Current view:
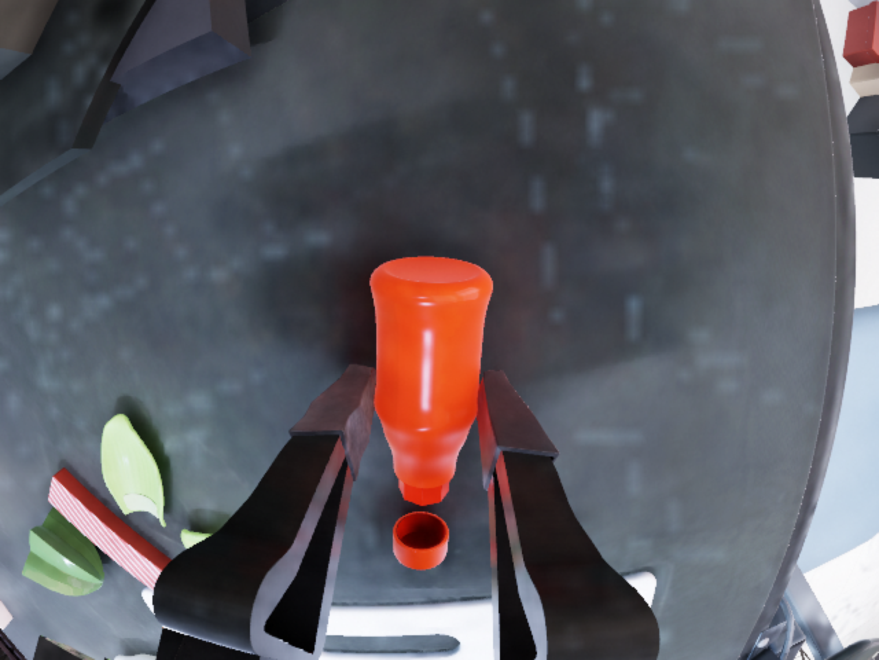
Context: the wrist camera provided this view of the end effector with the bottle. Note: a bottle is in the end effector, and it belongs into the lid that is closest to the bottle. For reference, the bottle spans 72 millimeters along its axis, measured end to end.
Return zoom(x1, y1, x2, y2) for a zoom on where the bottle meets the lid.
zoom(300, 340, 570, 610)
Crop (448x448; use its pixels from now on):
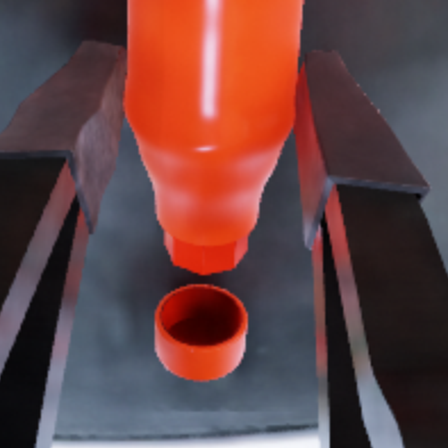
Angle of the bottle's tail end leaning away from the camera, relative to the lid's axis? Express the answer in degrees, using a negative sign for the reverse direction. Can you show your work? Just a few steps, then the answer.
Leading end at (205, 246)
50 mm back along its center line: (214, 14)
If it were straight, that would be at (217, 13)
The difference has a component of 0.4 px nearer to the camera
At about 2.69 px/mm, that's 0.4 / 2.69 = 0.1 mm
Its tail end leans asin(0.1 / 50) = 0° that way
Answer: 0
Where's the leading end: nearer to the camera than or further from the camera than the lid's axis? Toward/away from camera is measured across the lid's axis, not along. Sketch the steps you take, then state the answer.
Leading end at (205, 246), lid at (201, 315)
Gap along the axis ≈ 26.1 mm
Pushed straight in, it lands at (202, 332)
Its miss has a component of 16.5 px nearer to the camera
Scale that way ≈ 3.37 px/mm
Offset = 16.5 / 3.37 = 4.9 mm
Answer: nearer
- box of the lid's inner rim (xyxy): [162, 288, 240, 345]
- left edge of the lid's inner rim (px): (161, 313)
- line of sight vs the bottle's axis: 47 deg
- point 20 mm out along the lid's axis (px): (204, 251)
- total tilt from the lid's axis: 0 deg
